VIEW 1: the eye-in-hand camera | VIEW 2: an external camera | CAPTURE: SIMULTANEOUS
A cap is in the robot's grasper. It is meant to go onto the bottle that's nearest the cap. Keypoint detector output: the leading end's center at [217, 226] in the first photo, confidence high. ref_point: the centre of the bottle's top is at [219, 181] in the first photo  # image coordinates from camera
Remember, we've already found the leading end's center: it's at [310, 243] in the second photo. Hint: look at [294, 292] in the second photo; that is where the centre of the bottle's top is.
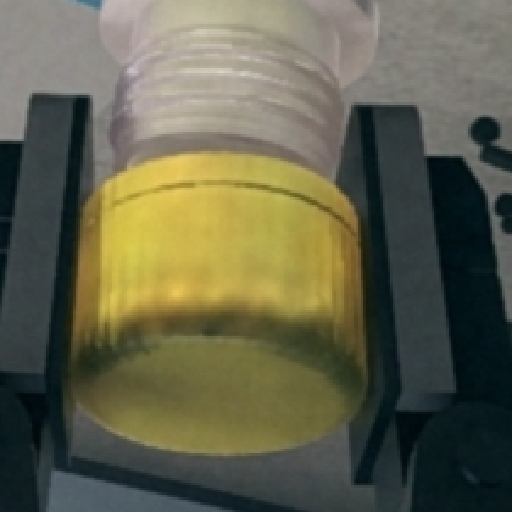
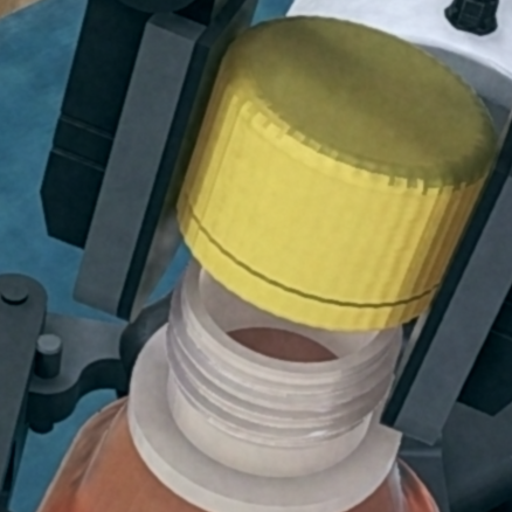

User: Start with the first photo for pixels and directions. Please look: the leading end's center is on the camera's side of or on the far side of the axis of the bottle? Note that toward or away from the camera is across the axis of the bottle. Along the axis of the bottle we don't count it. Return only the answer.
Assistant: Camera's side
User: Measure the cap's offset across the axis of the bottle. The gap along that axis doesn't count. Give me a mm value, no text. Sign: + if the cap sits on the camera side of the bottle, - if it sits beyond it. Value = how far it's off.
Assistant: 1.8
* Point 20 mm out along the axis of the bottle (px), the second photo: [323, 164]
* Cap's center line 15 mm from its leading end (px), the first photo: [216, 348]
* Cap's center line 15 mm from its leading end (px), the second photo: [350, 137]
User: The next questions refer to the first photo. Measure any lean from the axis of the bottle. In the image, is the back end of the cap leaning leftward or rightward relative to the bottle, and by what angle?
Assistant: Rightward, 5°
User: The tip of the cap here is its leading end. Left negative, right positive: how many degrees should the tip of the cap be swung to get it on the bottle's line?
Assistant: 5°
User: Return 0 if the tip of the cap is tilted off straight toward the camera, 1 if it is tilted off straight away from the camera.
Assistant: 1
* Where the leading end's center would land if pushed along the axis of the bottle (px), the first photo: [223, 174]
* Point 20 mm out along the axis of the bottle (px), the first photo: [200, 347]
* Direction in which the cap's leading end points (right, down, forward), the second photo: [-0.38, 0.72, 0.58]
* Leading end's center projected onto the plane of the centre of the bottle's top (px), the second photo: [301, 282]
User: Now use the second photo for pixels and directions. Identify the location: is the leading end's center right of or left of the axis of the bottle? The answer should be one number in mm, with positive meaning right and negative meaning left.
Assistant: 0.6
